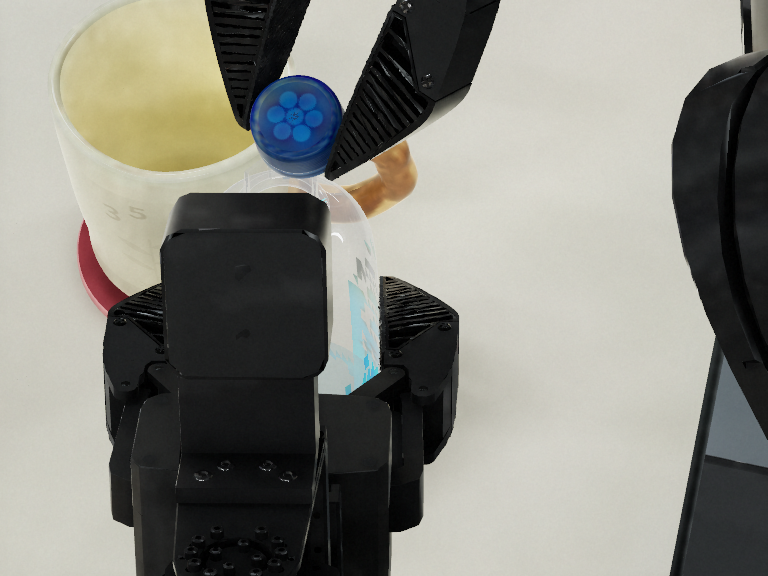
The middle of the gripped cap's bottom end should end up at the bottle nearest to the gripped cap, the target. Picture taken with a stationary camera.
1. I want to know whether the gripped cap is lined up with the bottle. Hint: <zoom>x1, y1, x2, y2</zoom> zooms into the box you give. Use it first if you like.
<zoom>150, 10, 390, 250</zoom>
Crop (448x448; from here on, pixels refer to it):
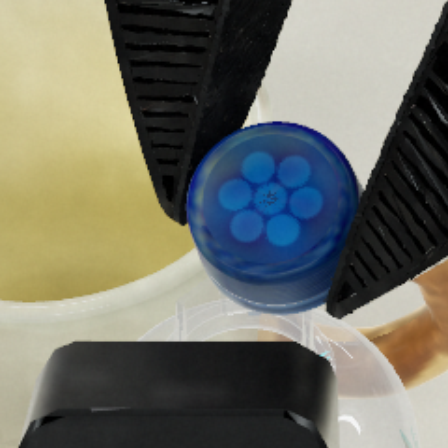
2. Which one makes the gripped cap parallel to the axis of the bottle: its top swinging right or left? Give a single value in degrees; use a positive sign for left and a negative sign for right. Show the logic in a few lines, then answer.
Bottom at [285, 232]
10 mm back along its center line: [276, 212]
If it were straight, that would be at [283, 198]
The difference has a component of 7.8 px left
At about 5.74 px/mm, that's 7.8 / 5.74 = 1.4 mm
Its top leans asin(1.4 / 10) = 8° that way, so its bottom points right
Answer: -8
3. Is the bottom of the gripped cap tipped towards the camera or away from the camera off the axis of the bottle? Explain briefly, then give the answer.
If it were straight, the gripped cap would be seen about 37° from end-on
It's seen about 23° from end-on
Its top leans 37 - 23 = 14° towards the camera, so its bottom points away from the camera
Answer: away
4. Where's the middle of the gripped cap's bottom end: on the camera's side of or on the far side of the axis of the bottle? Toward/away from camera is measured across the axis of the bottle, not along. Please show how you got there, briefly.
Bottom at [285, 232], bottle at [242, 325]
Gap along the axis ≈ 13.0 mm
Pushed straight on, it lands at [288, 276]
Its miss has a component of 45.0 px away from the camera
Scale that way ≈ 4.57 px/mm
Offset = 45.0 / 4.57 = 9.8 mm
Answer: far side
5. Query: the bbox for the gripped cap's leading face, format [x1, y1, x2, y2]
[198, 150, 373, 316]
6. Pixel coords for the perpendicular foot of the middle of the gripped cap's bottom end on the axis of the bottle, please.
[238, 281]
